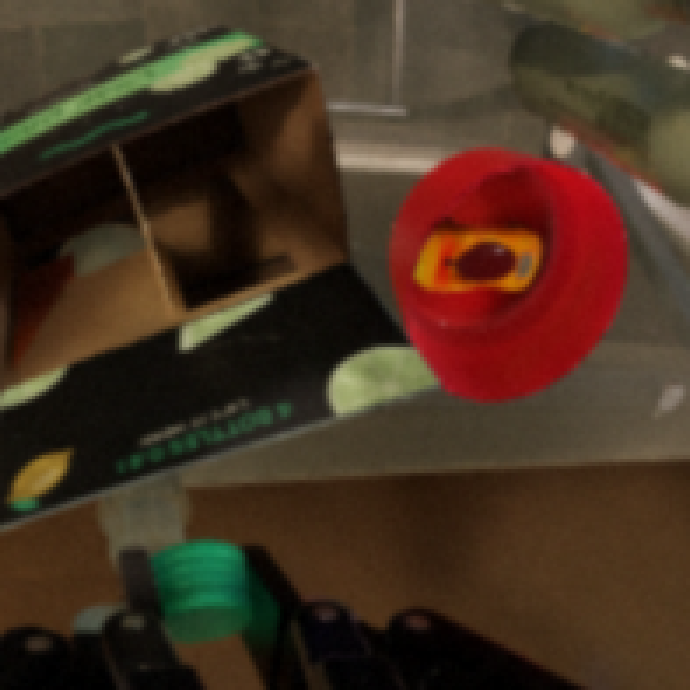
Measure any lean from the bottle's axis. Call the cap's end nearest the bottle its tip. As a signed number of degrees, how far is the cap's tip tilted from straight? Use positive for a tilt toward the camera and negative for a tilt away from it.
+12°
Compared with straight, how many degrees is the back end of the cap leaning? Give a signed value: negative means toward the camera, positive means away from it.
+12°
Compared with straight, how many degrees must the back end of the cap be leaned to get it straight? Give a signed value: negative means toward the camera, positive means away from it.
-12°
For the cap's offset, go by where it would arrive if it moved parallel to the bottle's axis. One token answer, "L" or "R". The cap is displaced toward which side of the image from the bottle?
R
